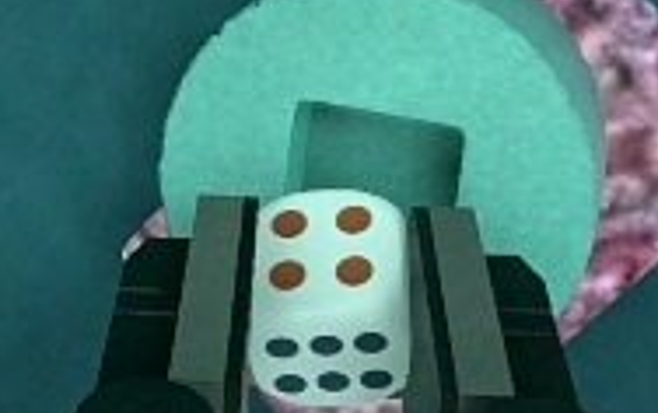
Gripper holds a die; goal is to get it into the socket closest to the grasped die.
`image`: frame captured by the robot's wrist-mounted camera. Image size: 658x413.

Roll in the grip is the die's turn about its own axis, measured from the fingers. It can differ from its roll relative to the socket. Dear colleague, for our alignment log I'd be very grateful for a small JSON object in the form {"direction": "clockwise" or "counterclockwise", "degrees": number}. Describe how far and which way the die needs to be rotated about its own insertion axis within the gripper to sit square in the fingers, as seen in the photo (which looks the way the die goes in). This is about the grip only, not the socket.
{"direction": "clockwise", "degrees": 10}
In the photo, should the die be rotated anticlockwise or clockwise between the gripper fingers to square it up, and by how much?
It should be rotated 10° clockwise between the fingers.
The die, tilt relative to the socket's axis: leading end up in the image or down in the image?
Up
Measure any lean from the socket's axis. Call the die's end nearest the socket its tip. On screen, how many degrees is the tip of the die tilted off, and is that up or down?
29°, up
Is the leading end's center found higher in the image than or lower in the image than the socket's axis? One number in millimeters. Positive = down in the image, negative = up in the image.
-2
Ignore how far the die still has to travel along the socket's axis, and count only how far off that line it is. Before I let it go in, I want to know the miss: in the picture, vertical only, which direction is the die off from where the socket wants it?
Up
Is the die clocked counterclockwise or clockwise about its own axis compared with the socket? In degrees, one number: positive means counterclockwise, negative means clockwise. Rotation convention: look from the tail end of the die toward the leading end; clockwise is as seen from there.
9
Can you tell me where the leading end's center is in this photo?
[333, 235]
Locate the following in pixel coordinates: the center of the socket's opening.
[369, 194]
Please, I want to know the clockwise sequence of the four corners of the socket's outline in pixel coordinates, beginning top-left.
[294, 96], [467, 127], [443, 291], [276, 257]
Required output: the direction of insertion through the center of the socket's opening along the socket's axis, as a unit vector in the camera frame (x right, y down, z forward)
[0.25, -0.22, 0.94]
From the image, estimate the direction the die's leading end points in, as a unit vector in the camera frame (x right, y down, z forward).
[0.06, -0.68, 0.73]
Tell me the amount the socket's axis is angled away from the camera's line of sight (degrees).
22°
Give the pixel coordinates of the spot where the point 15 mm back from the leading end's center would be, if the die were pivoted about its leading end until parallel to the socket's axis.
[301, 284]
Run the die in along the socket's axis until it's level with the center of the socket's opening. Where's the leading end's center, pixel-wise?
[370, 176]
